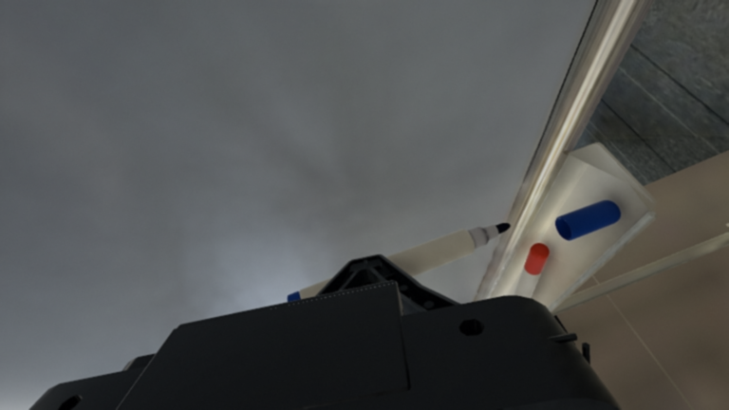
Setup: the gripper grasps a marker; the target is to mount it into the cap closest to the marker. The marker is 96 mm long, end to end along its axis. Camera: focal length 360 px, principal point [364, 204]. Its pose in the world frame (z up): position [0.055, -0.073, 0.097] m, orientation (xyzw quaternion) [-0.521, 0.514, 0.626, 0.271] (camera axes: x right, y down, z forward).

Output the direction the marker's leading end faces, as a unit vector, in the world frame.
[-0.07, 0.08, -0.99]

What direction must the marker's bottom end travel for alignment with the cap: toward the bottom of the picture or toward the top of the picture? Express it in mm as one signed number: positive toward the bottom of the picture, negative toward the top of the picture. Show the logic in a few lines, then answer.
Leading end at [509, 224], cap at [563, 228]
Gap along the axis ≈ 18.8 mm
Pushed straight in, it lands at [549, 208]
Its miss has a component of 24.0 px toward the top of the picture
Scale that way ≈ 2.45 px/mm
Offset = 24.0 / 2.45 = 9.8 mm
Final answer: +9.8

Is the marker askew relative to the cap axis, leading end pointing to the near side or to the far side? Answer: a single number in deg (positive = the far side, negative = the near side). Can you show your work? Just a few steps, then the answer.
If it were straight, the marker would be seen about 67° from end-on
It's seen about 61° from end-on
Its back end leans 67 - 61 = 6° to the near side, so its leading end points to the far side
Final answer: +6

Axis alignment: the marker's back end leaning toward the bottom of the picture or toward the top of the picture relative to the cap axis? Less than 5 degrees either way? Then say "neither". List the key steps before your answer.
Leading end at [509, 224]
30 mm back along its center line: [446, 249]
If it were straight, that would be at [445, 251]
The difference has a component of 1.0 px toward the top of the picture
At about 2.47 px/mm, that's 1.0 / 2.47 = 0.4 mm
Its back end leans asin(0.4 / 30) = 1° that way, so its leading end points toward the bottom of the picture
Final answer: neither

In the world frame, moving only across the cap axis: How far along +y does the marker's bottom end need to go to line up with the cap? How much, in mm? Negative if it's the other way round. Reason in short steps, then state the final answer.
Move toward the bottom of the picture ≈ 9.8 mm, along [-0.82, -0.58, 0.00]
Move to the far side ≈ -2.3 mm, along [-0.58, 0.82, 0.00]
y: 9.8 × -0.58 + -2.3 × 0.82 = -7.6 mm
Final answer: -7.6

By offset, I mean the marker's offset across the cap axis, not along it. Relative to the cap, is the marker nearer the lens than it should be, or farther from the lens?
Farther

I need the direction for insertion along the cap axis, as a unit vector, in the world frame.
[0.00, 0.00, -1.00]

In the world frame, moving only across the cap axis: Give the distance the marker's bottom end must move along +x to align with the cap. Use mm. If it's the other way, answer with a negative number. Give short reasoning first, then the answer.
Move toward the bottom of the picture ≈ 9.8 mm, along [-0.82, -0.58, 0.00]
Move to the far side ≈ -2.3 mm, along [-0.58, 0.82, 0.00]
x: 9.8 × -0.82 + -2.3 × -0.58 = -6.7 mm
Final answer: -6.7

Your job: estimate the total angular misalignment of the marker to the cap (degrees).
6 degrees
